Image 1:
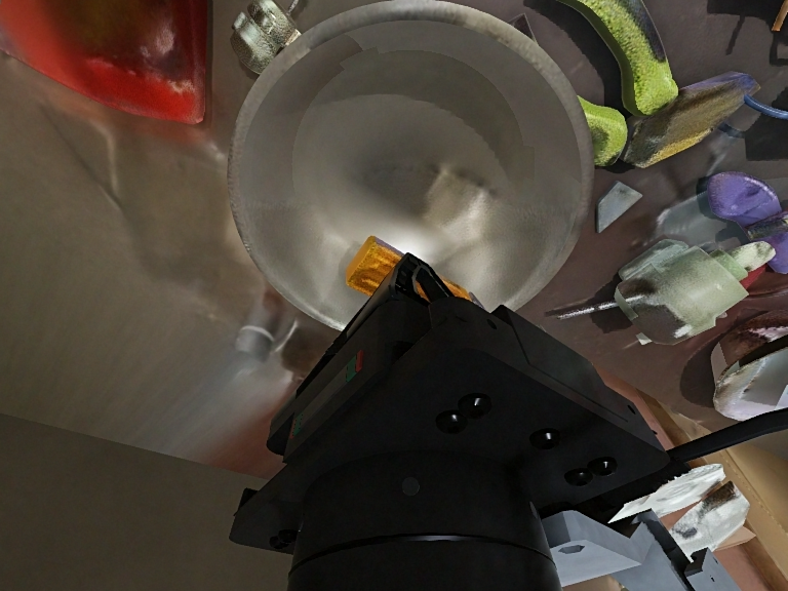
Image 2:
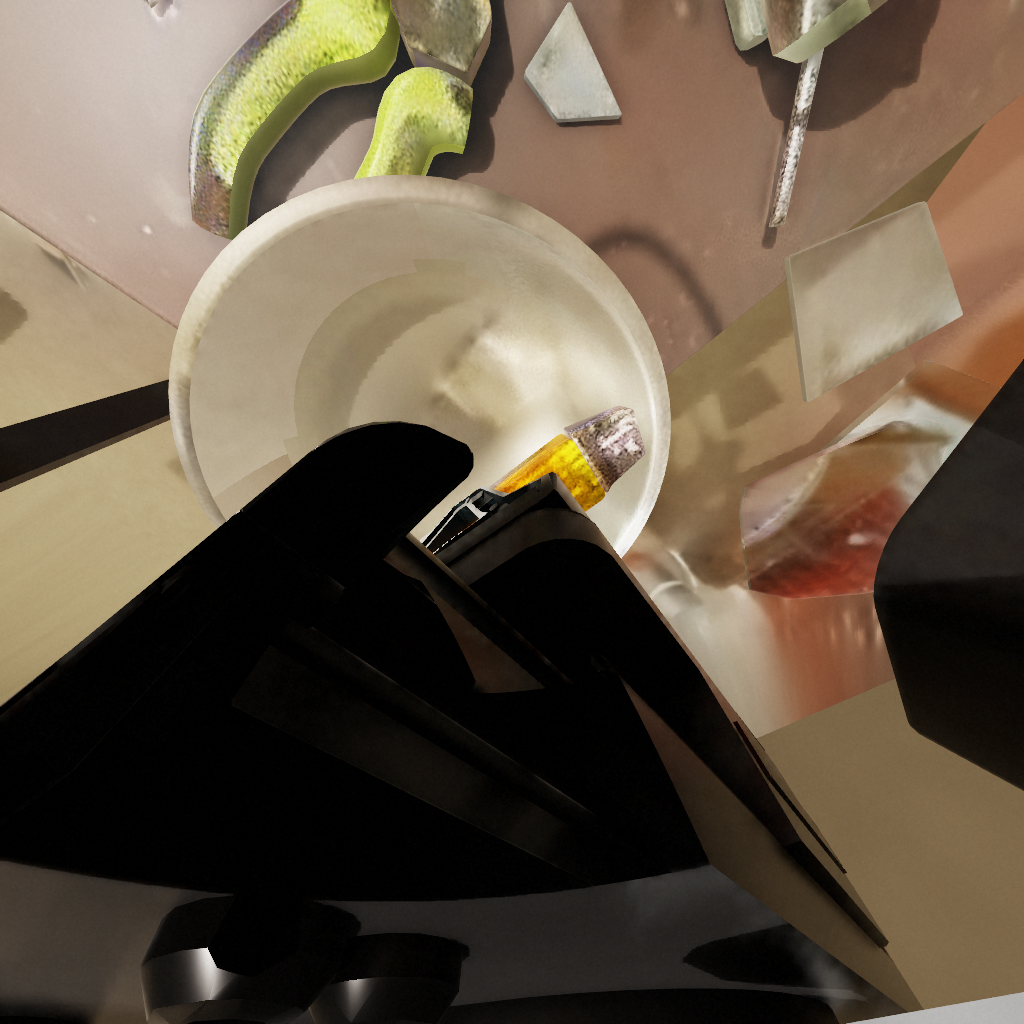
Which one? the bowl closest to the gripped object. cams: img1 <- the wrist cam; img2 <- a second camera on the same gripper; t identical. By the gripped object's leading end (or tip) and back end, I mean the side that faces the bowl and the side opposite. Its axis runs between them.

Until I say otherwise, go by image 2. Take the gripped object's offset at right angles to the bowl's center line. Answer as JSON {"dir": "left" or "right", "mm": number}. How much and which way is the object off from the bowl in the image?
{"dir": "right", "mm": 29.8}
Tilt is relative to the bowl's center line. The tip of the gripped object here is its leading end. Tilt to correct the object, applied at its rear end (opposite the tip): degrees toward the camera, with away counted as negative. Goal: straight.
-10°
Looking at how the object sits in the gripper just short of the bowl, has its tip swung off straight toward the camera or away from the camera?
Its tip has swung 10° away from the camera.
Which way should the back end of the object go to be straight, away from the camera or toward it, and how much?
Away from the camera, 10 degrees.
